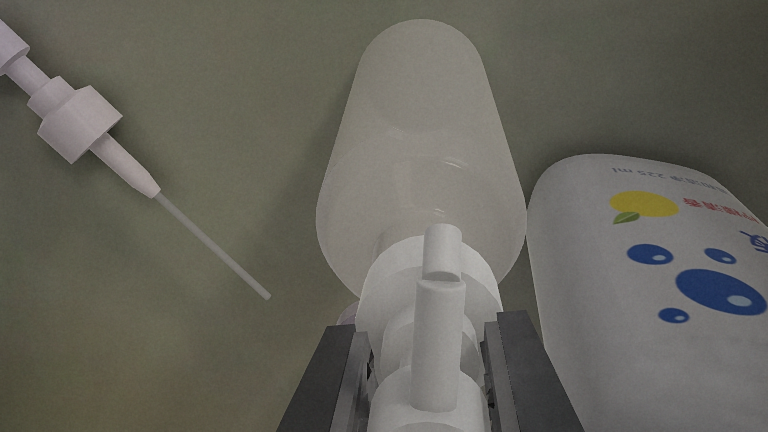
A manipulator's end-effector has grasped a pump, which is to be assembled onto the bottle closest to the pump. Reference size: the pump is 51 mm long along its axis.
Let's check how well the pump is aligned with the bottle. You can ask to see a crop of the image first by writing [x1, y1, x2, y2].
[200, 82, 550, 432]
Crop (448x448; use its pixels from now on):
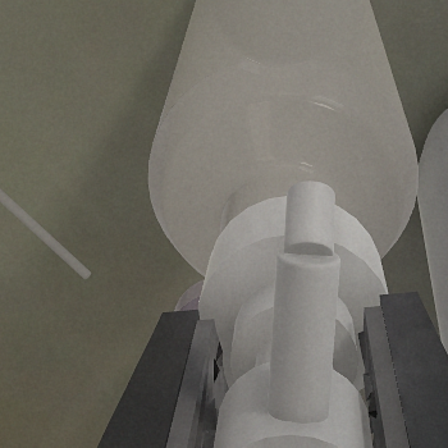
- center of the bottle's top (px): [282, 223]
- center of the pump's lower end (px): [294, 276]
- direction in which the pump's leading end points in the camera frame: [0.06, -0.26, 0.96]
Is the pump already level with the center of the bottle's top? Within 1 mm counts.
no
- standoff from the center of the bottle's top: 12.1 mm
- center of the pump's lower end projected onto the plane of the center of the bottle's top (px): [293, 232]
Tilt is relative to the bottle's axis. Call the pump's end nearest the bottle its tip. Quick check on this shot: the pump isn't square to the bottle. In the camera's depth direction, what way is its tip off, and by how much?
Away from the camera, 12.7°
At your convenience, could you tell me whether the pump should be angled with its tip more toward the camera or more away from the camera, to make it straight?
Toward
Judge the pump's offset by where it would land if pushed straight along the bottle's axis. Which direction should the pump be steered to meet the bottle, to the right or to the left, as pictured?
It should be steered to the left.
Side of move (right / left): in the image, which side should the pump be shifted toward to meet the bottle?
Left
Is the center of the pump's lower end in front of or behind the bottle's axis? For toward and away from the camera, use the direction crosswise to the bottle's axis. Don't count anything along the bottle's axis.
behind
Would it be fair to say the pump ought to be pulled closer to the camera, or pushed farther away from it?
pulled
